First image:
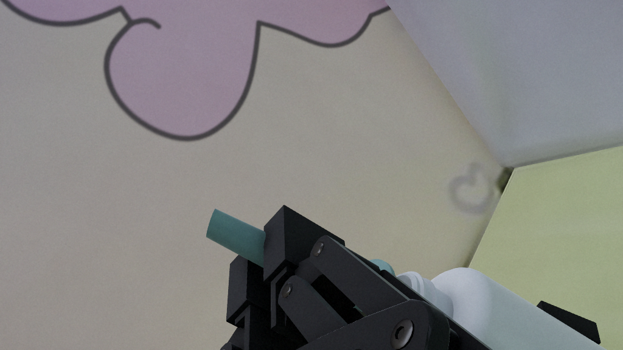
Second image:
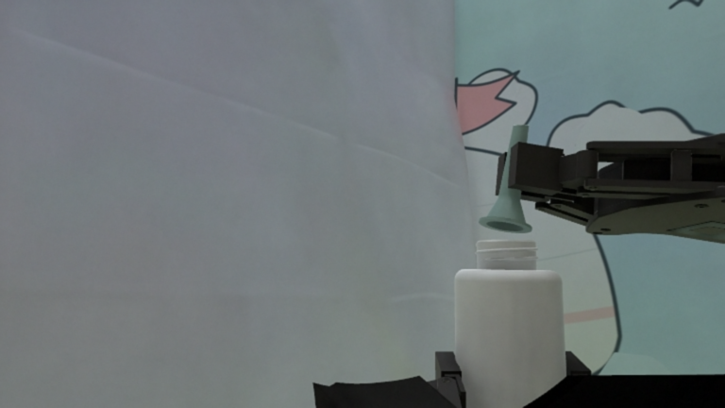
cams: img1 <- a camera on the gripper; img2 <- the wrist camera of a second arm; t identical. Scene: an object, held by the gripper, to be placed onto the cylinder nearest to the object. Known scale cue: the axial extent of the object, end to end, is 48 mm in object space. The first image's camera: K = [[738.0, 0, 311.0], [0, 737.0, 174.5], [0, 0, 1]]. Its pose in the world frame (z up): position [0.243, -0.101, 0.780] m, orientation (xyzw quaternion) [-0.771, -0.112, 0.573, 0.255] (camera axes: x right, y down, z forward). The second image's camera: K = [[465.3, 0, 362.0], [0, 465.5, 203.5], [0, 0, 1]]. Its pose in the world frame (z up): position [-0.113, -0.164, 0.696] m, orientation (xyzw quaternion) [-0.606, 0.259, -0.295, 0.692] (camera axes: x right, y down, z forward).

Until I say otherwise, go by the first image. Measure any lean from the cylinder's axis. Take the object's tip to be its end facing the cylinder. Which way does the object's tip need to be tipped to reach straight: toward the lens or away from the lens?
Toward the lens, by 13°.
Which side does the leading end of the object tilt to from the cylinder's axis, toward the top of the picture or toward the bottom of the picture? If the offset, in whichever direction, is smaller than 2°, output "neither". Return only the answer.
Up
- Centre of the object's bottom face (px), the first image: (366, 300)
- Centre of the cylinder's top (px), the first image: (385, 312)
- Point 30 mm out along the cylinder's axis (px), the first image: (286, 252)
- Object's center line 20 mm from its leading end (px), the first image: (303, 269)
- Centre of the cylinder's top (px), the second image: (505, 240)
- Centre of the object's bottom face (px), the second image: (504, 226)
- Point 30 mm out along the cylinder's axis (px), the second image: (502, 170)
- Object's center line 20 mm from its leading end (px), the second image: (511, 181)
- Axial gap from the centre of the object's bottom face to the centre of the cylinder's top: 5.9 mm
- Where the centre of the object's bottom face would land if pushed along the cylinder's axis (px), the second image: (505, 240)
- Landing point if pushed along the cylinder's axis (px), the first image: (385, 311)
